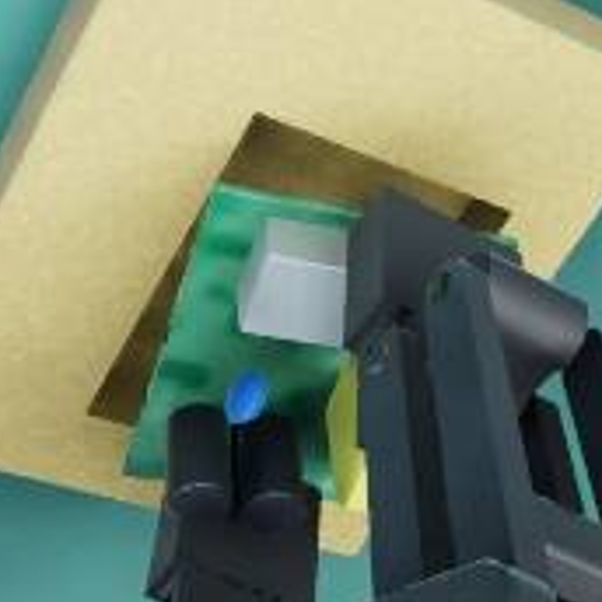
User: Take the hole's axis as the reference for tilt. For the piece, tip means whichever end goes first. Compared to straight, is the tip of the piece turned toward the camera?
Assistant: Yes
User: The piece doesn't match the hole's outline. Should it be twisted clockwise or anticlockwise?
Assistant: clockwise
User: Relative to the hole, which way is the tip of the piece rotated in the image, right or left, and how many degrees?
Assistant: Right, 6 degrees
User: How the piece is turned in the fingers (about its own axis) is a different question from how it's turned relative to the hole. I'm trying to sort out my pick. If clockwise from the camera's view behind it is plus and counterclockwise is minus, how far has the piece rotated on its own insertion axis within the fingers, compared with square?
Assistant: -13°
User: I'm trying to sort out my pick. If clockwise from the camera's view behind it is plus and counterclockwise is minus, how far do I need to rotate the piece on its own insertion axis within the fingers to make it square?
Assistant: 13°
